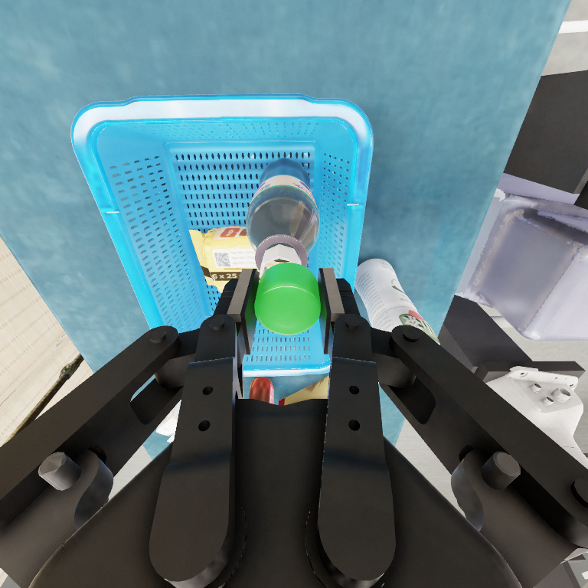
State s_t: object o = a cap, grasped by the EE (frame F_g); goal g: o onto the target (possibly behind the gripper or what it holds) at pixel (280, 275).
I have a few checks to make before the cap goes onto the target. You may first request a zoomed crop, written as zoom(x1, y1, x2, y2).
zoom(210, 210, 340, 340)
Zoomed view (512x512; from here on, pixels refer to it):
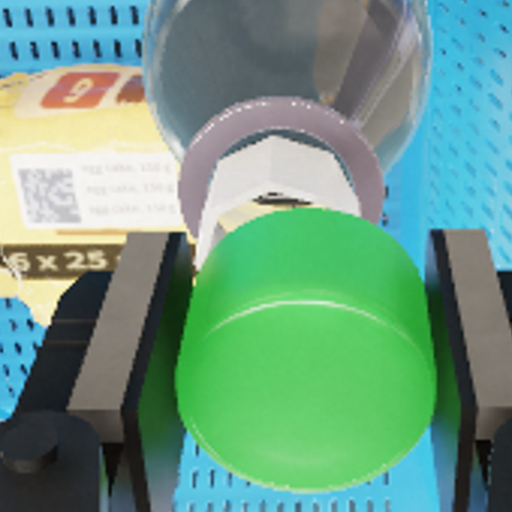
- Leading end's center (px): (309, 311)
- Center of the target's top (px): (278, 258)
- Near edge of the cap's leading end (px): (313, 207)
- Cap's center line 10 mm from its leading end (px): (307, 356)
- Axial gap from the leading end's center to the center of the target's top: 22.1 mm
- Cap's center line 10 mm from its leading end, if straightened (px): (309, 356)
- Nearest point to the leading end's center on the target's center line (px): (273, 343)
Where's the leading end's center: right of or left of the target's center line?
Right
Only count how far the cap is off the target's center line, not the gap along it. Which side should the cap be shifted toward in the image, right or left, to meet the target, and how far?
Left, 4.6 mm
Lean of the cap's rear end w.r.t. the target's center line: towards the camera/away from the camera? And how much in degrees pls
0.0 degrees
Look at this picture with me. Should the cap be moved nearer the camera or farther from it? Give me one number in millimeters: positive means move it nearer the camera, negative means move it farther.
-5.2 mm
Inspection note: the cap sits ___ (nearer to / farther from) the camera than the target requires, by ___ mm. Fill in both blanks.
Nearer to, 5.2 mm
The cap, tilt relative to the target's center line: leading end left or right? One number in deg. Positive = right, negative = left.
1.2
